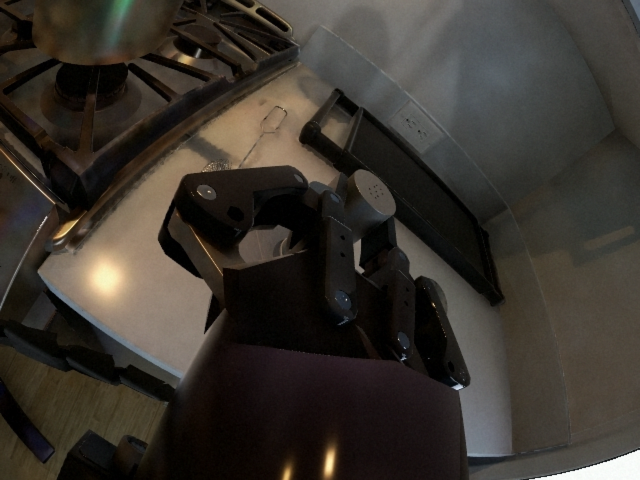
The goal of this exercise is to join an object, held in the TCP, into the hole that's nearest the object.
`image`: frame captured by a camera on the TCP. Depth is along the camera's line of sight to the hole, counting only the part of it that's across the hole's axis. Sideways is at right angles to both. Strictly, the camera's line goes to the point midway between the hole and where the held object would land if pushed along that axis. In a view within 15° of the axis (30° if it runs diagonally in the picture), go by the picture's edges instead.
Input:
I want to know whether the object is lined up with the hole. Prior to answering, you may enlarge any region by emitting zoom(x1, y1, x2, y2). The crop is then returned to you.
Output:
zoom(240, 160, 410, 330)
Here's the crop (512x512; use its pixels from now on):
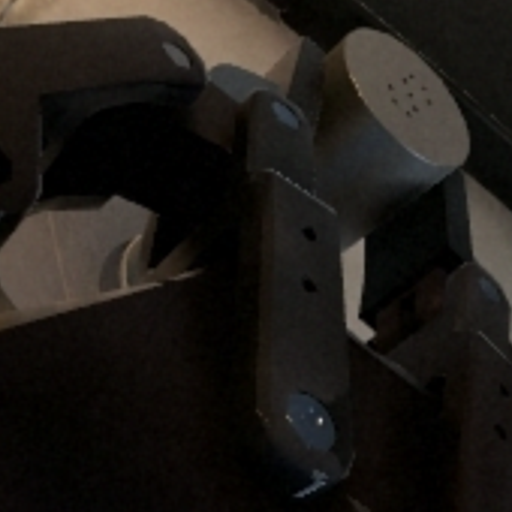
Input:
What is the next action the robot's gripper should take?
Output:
Shift the object 3.2 mm to the near side. Then push it straight in.
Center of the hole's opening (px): (164, 301)
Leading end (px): (178, 292)
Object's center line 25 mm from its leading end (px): (238, 241)
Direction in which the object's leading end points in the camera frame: [-0.58, 0.49, 0.65]
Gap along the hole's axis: 2.6 mm
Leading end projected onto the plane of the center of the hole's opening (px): (172, 296)
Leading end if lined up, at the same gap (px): (170, 297)
